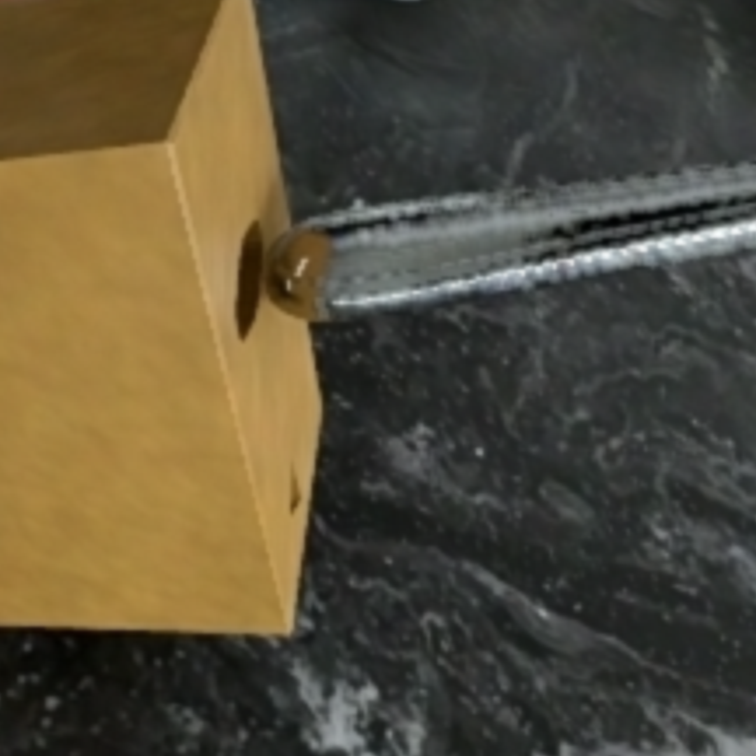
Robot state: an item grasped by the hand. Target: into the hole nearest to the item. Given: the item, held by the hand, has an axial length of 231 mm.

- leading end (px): (262, 276)
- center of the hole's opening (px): (249, 278)
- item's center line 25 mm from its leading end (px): (440, 249)
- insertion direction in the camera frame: [-0.95, 0.03, 0.30]
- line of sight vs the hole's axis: 78 degrees
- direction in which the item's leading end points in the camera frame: [-0.97, 0.12, 0.23]
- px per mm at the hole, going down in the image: 7.3
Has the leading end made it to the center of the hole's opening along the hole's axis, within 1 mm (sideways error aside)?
yes
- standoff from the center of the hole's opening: 0.4 mm
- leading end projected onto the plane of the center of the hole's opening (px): (259, 276)
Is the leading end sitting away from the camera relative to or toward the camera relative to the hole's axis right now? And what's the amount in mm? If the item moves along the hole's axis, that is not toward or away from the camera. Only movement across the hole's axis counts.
Unclear from this view: probably between 2.0 mm toward and 8.0 mm away. A closer look or another angle would help.
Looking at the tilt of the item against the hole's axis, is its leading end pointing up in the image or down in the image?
down
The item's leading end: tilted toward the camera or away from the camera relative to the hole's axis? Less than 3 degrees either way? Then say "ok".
toward
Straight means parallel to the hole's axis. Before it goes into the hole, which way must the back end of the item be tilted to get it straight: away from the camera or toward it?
The back end must be tilted 5° toward the camera.
